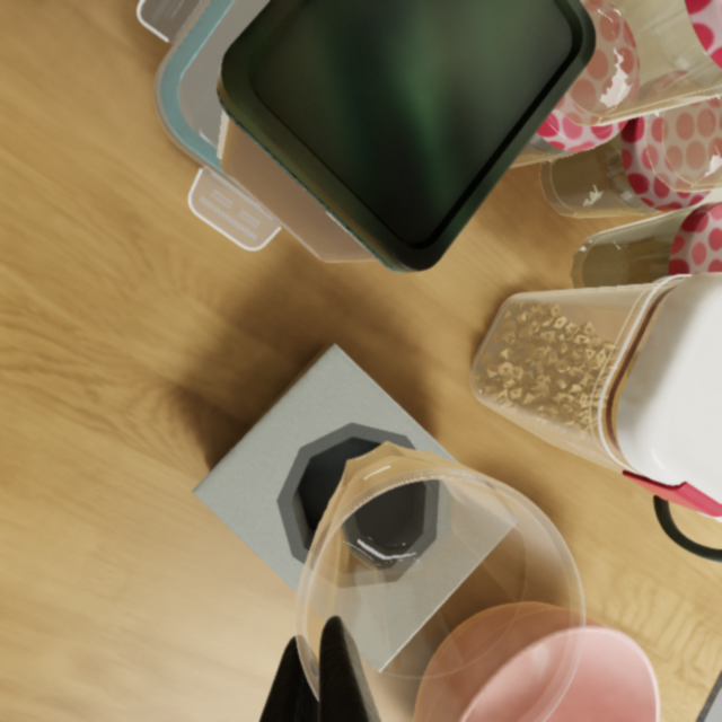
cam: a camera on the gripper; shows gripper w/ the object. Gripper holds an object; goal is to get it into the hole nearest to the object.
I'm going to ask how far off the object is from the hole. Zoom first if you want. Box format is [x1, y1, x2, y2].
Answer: [250, 370, 570, 690]
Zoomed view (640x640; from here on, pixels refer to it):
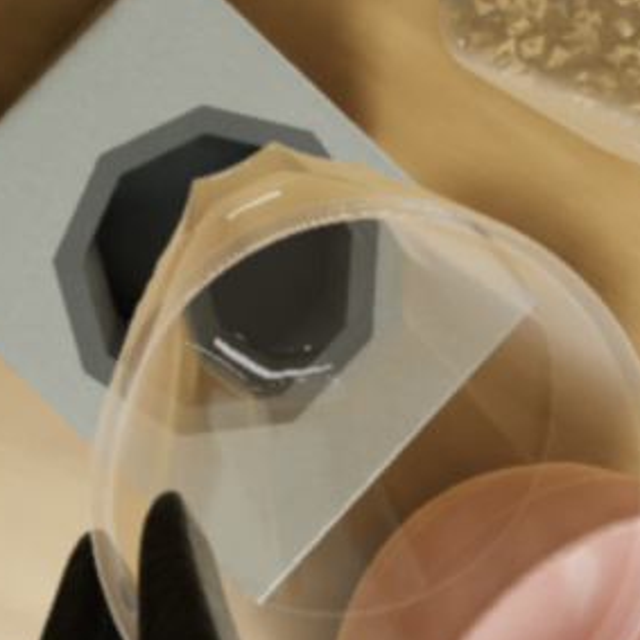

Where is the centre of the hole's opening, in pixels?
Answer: (220, 270)

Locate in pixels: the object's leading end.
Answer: (285, 267)

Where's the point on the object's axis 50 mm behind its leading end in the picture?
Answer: (308, 321)

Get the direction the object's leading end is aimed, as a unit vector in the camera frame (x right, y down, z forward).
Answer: [-0.04, 0.04, 1.00]

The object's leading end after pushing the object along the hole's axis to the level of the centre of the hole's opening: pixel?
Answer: (285, 266)

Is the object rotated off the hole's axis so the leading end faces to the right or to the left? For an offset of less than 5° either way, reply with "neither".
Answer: neither

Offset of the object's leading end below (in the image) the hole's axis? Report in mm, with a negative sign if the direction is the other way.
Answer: -1

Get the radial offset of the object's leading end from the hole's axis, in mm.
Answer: 18 mm
